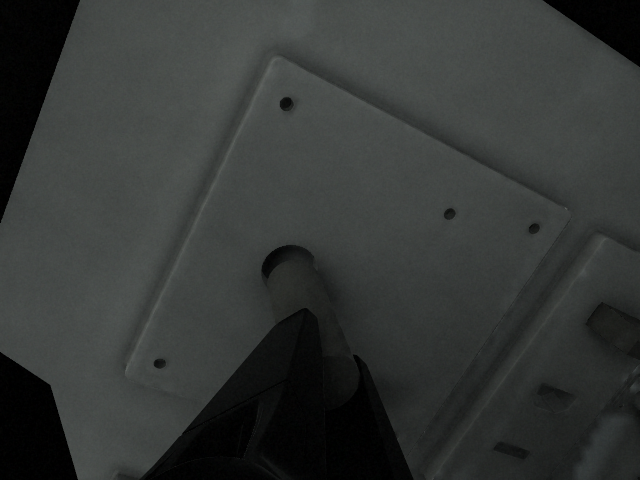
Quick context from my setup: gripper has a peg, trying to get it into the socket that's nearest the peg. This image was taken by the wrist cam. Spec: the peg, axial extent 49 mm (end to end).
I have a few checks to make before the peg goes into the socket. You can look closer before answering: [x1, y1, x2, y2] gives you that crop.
[180, 190, 420, 430]
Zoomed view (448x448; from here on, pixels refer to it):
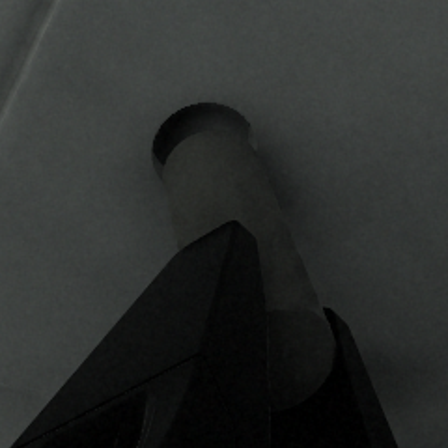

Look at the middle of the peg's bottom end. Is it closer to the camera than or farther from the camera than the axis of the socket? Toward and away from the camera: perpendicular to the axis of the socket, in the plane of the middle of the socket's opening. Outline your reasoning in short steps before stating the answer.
Leading end at (211, 173), socket at (204, 151)
Gap along the axis ≈ 3.9 mm
Pushed straight in, it lands at (208, 162)
Its miss has a component of 11.8 px farther from the camera
Scale that way ≈ 5.34 px/mm
Offset = 11.8 / 5.34 = 2.2 mm
Answer: farther

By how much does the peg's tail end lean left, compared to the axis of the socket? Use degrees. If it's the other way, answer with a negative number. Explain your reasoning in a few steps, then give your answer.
Leading end at (211, 173)
30 mm back along its center line: (244, 275)
If it were straight, that would be at (240, 275)
The difference has a component of 4.2 px right
At about 7.32 px/mm, that's 4.2 / 7.32 = 0.6 mm
Its tail end leans asin(0.6 / 30) = 1° that way, so its leading end points left
Answer: -1
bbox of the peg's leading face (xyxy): [162, 128, 259, 216]
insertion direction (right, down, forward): [-0.17, -0.40, 0.90]
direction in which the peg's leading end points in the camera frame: [-0.19, -0.39, 0.90]
